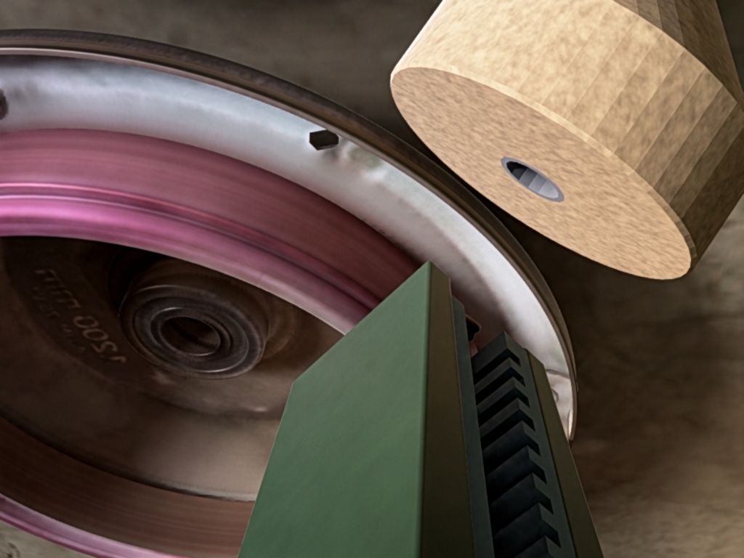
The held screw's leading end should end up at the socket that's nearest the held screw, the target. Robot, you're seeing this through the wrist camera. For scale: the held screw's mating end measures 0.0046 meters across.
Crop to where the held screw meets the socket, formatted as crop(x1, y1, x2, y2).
crop(400, 130, 650, 380)
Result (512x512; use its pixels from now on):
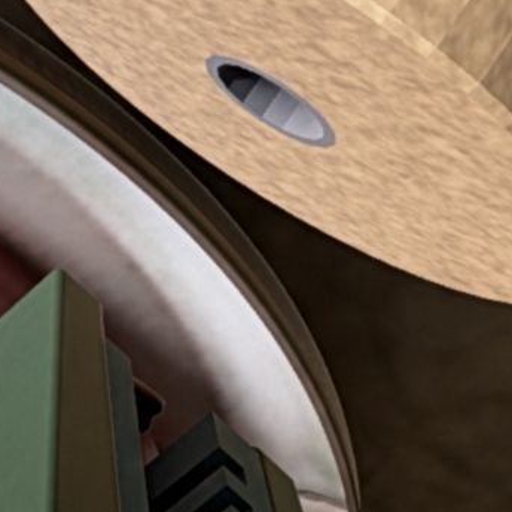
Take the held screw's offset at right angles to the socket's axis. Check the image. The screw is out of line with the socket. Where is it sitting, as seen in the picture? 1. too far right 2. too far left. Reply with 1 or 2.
1
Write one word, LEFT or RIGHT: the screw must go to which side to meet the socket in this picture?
LEFT
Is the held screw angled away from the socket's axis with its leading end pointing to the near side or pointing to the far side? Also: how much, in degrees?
near side, 2°
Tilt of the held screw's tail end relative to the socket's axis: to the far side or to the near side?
far side
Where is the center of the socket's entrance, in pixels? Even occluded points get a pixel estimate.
x=269, y=102
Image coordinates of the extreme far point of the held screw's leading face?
x=134, y=382
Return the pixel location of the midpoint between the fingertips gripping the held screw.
x=33, y=508
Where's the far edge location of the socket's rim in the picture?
x=260, y=116
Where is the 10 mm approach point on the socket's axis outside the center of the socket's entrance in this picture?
x=178, y=234
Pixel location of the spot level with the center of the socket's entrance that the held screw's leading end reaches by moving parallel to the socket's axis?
x=316, y=118
